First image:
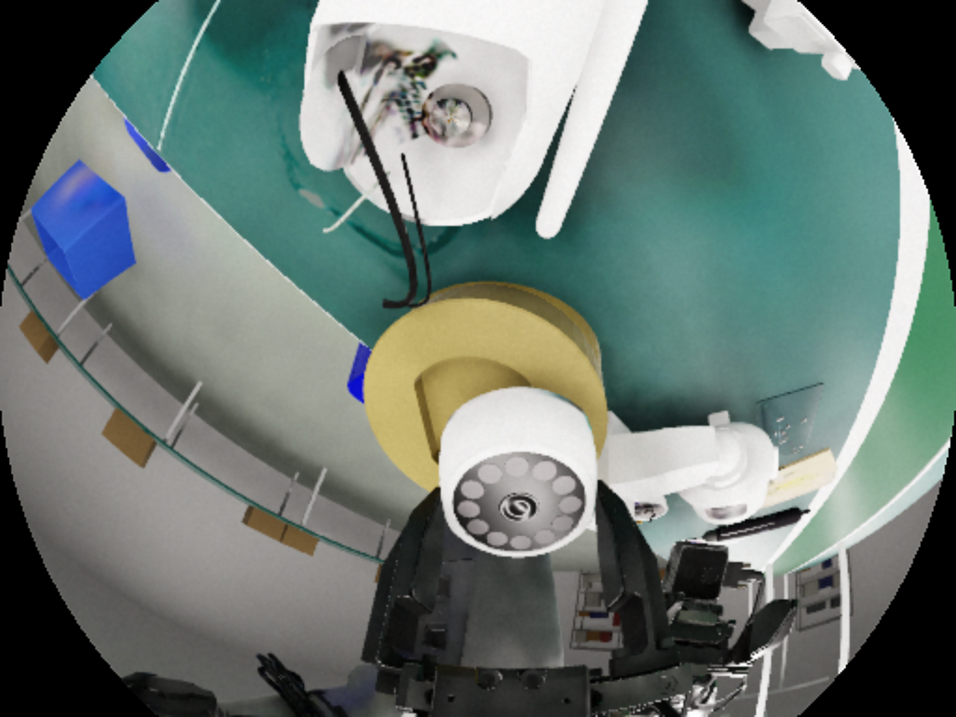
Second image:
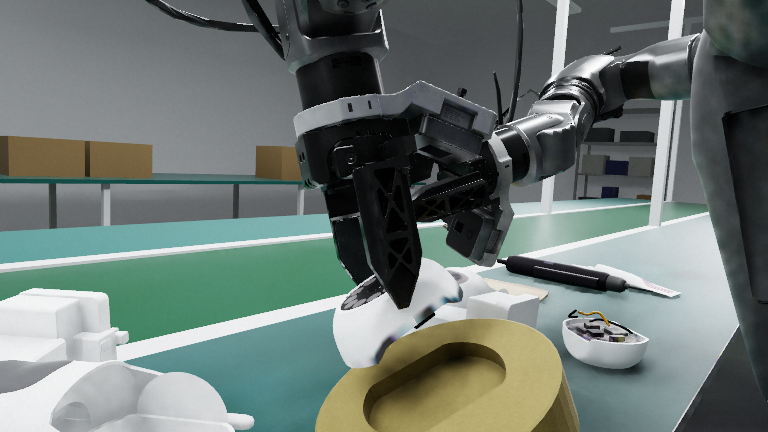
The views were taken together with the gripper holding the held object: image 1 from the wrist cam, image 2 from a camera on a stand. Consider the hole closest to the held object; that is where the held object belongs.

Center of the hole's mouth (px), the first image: [475, 426]
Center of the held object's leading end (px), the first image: [519, 468]
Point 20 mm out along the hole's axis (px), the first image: [465, 449]
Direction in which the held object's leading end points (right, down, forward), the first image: [0.11, -0.25, 0.96]
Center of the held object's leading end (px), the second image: [403, 324]
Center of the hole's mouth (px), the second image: [432, 384]
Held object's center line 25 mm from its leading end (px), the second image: [382, 290]
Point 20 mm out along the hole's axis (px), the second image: [421, 353]
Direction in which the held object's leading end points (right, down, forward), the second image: [0.51, 0.85, 0.12]
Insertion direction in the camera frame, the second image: [0.34, 0.91, 0.22]
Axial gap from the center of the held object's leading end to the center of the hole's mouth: 27.1 mm
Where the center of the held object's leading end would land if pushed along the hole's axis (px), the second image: [418, 363]
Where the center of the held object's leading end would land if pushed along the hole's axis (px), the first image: [526, 434]

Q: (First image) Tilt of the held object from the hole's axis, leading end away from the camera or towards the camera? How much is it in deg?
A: Away, 11°

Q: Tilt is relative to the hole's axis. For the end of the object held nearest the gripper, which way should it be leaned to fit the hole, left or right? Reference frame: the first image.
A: left

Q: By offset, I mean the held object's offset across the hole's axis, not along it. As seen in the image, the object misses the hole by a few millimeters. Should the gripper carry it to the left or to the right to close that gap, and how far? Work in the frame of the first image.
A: To the left, 27.4 mm

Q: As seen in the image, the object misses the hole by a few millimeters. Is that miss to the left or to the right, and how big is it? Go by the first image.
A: To the right, 27.4 mm

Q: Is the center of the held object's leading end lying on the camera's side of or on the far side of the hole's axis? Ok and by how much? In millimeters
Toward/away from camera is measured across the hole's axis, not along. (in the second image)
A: Far side, 27.6 mm

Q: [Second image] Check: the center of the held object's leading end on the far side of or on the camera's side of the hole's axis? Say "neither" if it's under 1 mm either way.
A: Far side

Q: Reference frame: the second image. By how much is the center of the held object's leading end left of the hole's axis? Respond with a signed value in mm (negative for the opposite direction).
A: 3.4

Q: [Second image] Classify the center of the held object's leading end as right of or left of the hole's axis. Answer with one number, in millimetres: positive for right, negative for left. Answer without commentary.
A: -3.4
